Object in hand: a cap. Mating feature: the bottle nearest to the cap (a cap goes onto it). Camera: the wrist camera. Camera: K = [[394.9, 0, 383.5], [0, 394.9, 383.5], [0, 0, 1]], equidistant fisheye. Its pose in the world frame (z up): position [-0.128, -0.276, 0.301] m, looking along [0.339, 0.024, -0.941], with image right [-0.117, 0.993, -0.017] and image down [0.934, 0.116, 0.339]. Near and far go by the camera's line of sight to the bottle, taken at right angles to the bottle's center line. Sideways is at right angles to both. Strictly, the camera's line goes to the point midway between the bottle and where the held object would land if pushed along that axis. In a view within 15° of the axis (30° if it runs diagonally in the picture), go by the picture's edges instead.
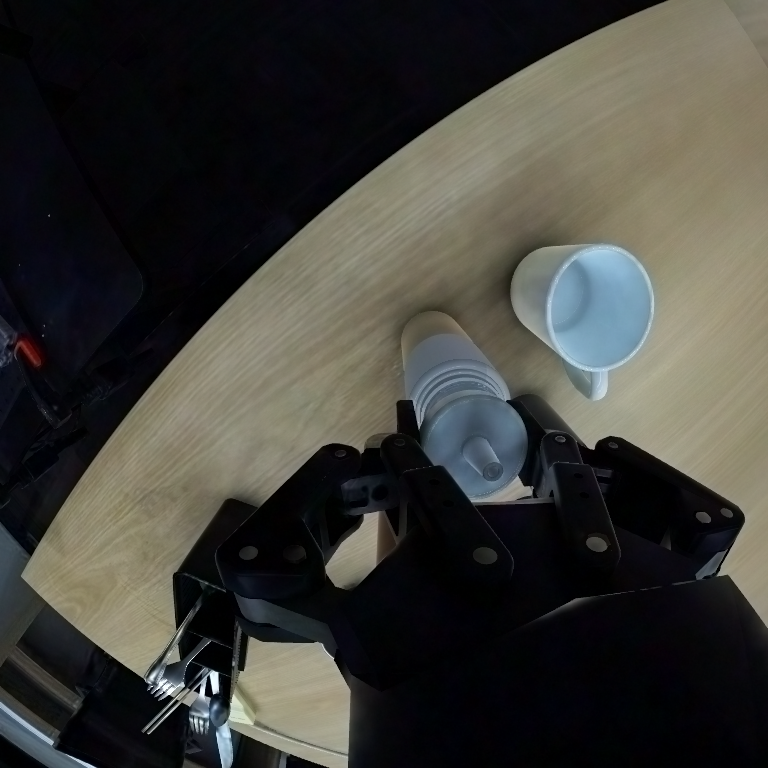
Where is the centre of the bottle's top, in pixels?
(465, 423)

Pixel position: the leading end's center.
(469, 441)

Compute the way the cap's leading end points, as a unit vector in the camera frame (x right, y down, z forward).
[0.00, -0.12, 0.99]

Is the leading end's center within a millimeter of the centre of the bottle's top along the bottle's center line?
No

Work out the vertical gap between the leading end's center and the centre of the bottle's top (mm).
19.9 mm

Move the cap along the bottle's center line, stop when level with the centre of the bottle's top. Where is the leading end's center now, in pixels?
(461, 419)

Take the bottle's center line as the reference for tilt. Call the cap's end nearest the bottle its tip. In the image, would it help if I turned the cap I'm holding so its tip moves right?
Yes

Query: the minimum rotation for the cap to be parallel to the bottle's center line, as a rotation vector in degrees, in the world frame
[0, 13, 0]

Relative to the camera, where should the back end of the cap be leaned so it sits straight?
Away from the camera

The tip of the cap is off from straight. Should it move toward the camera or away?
toward

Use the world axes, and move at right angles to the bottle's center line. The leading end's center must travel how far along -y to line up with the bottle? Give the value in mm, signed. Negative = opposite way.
-2.1

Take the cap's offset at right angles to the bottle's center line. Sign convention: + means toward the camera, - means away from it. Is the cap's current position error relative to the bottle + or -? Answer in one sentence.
The error is +.

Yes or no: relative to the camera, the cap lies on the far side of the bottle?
No

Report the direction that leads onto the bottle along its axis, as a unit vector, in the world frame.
[0.00, 0.00, -1.00]

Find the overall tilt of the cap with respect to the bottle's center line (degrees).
13°
